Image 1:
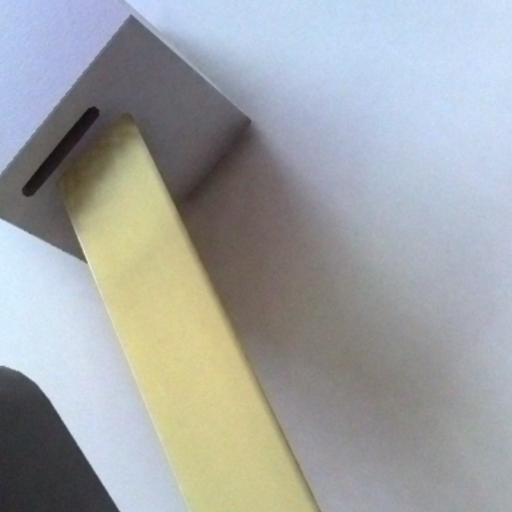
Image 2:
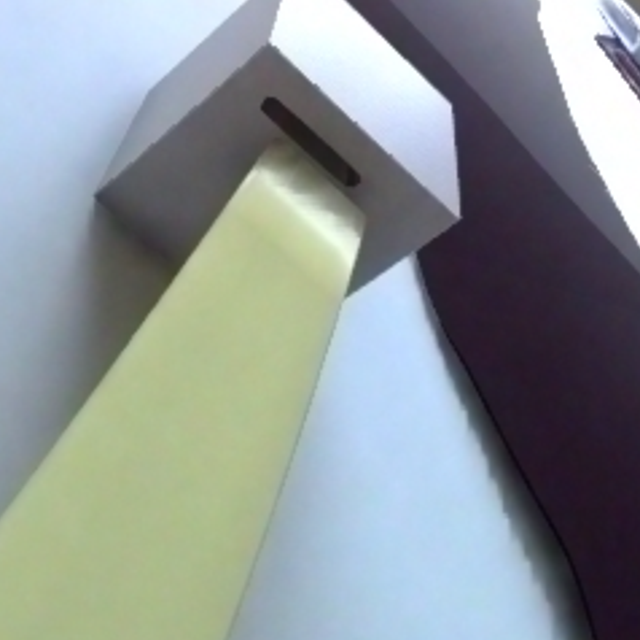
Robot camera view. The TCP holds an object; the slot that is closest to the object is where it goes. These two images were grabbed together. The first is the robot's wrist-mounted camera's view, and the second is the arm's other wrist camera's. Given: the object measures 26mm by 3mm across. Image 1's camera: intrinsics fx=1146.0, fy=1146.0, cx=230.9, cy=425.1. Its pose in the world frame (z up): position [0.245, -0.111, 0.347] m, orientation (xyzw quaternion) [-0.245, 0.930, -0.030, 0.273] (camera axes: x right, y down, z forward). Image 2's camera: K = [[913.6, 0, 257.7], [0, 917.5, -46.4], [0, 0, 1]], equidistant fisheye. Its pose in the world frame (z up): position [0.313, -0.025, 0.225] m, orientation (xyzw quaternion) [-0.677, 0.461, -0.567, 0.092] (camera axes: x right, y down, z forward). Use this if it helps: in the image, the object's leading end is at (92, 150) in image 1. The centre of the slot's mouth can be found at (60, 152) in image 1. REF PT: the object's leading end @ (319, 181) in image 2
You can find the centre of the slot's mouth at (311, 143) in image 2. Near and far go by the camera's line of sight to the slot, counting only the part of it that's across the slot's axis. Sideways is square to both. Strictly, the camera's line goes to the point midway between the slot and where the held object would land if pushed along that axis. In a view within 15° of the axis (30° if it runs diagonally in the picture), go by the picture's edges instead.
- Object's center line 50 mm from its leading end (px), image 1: (160, 302)
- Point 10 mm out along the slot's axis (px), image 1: (80, 176)
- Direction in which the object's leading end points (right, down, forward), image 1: [-0.36, -0.79, 0.50]
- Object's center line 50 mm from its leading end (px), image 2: (266, 293)
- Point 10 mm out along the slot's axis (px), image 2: (306, 169)
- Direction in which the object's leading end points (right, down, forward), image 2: [0.23, -0.12, 0.97]
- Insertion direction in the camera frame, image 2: [0.15, -0.34, 0.93]
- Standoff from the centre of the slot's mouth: 4.9 mm
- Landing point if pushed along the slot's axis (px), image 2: (321, 168)
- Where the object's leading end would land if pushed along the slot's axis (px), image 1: (82, 138)
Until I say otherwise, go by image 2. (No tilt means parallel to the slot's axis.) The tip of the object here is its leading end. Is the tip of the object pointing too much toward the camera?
No
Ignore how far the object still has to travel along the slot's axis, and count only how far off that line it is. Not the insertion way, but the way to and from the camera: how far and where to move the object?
5.8 mm closer to the camera
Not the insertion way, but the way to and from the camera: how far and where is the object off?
5.8 mm too far from the camera
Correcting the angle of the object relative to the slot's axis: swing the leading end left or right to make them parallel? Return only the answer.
Left
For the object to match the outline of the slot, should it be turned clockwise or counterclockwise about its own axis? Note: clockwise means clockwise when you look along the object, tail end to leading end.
Clockwise
